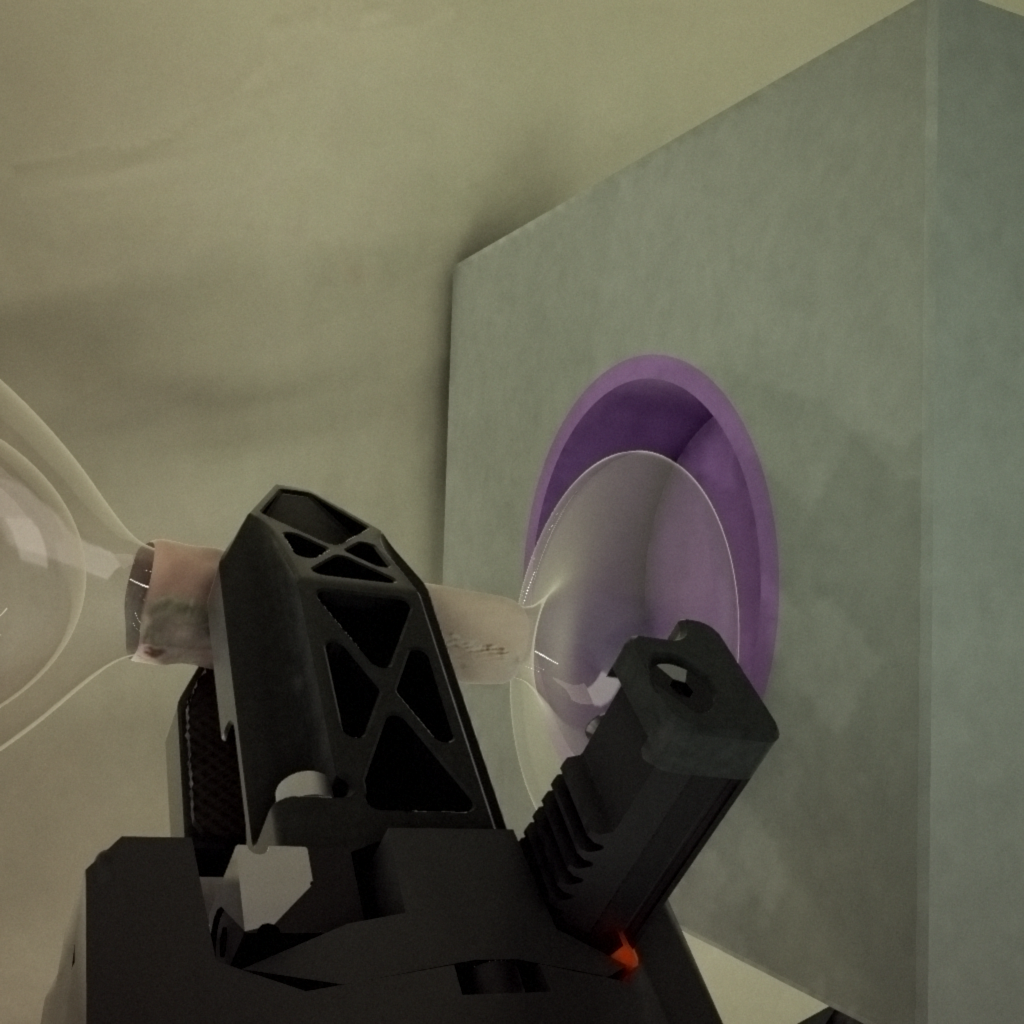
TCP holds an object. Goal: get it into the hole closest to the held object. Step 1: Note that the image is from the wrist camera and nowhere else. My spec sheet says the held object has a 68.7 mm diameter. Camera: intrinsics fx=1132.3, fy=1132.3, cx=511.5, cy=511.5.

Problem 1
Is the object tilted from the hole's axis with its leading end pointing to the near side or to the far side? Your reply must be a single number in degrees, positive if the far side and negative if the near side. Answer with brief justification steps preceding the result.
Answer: If it were straight, the object would be seen about 58° from end-on
It's seen about 58° from end-on
Its back end leans 58 - 58 = 0°
So: 0
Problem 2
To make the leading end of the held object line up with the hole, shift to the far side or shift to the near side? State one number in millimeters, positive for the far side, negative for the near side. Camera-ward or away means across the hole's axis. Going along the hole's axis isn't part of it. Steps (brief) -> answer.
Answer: Leading end at (613, 652), hole at (627, 586)
Gap along the axis ≈ 4.8 mm
Pushed straight in, it lands at (637, 652)
Its miss has a component of 10.0 px to the near side
Scale that way ≈ 3.14 px/mm
Offset = 10.0 / 3.14 = 3.2 mm
So: 3.2
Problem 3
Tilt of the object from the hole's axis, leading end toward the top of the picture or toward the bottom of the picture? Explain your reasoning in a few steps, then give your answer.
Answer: Leading end at (613, 652)
50 mm back along its center line: (329, 621)
If it were straight, that would be at (326, 653)
The difference has a component of 32.1 px toward the top of the picture
At about 6.73 px/mm, that's 32.1 / 6.73 = 4.8 mm
Its back end leans asin(4.8 / 50) = 6° that way, so its leading end points toward the bottom of the picture
So: down
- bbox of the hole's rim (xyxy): [532, 379, 760, 798]
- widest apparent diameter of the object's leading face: 413 px
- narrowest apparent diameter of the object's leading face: 220 px
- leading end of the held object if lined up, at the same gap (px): (604, 585)
